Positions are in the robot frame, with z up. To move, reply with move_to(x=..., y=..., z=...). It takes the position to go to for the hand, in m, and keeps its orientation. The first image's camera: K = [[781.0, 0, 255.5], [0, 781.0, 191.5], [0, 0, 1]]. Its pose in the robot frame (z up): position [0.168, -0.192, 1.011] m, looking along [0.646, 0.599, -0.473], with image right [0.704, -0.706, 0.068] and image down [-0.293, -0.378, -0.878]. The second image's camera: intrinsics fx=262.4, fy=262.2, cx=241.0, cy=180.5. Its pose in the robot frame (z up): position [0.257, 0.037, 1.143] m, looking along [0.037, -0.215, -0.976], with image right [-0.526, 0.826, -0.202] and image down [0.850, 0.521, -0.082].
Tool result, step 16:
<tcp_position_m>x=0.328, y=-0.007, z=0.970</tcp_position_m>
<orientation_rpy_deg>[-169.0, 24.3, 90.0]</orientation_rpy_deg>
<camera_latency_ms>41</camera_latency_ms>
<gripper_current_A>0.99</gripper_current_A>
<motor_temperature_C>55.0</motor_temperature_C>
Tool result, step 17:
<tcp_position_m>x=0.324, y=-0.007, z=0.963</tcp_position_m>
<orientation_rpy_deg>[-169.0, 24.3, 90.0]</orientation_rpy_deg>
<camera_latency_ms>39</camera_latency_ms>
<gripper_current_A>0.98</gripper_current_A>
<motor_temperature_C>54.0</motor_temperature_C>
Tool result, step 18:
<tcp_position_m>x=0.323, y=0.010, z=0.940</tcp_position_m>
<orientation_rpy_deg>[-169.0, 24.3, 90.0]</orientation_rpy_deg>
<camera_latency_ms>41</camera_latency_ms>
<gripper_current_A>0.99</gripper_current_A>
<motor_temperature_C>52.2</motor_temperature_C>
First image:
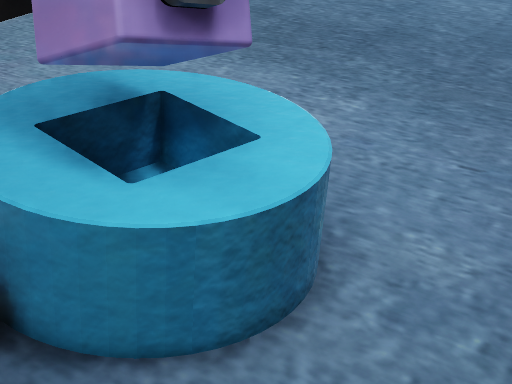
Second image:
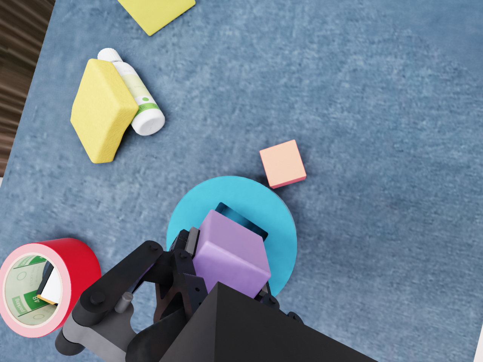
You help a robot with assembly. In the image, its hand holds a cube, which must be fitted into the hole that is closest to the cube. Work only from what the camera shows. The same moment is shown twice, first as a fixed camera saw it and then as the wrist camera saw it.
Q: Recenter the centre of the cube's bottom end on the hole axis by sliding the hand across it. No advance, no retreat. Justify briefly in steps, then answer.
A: Now at x=0.323, y=0.010, z=0.940
Move by x=0.001, y=0.000, z=0.000
x: 0.323 + 0.001 = 0.324
y: 0.010 + 0.000 = 0.010
z: 0.940 + 0.000 = 0.940
So: move_to(x=0.324, y=0.010, z=0.940)
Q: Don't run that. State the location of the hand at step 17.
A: x=0.324, y=-0.007, z=0.963
